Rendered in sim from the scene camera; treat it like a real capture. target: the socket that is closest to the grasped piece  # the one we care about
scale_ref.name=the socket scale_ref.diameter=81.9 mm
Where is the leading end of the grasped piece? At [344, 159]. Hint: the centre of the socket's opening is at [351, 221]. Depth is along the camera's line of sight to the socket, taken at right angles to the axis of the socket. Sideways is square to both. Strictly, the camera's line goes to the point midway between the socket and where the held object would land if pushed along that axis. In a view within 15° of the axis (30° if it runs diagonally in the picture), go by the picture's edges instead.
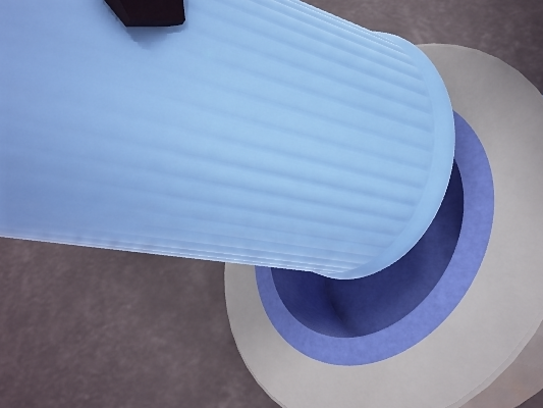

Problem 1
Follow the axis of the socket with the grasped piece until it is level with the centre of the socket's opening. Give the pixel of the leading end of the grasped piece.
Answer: [367, 176]

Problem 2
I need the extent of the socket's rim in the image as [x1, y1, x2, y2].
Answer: [269, 115, 463, 337]

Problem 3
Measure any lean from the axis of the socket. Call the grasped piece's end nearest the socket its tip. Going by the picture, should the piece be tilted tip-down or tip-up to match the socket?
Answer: tip-down

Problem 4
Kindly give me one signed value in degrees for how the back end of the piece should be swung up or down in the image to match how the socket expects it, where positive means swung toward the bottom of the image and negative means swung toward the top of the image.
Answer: -15°

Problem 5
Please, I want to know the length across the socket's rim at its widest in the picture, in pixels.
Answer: 233

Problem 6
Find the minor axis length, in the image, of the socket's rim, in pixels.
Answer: 179

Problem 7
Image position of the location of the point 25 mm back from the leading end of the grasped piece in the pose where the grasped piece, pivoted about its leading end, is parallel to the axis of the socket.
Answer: [294, 123]

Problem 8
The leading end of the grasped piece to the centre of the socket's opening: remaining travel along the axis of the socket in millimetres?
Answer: 14 mm

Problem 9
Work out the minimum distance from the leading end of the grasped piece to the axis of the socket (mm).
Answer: 17
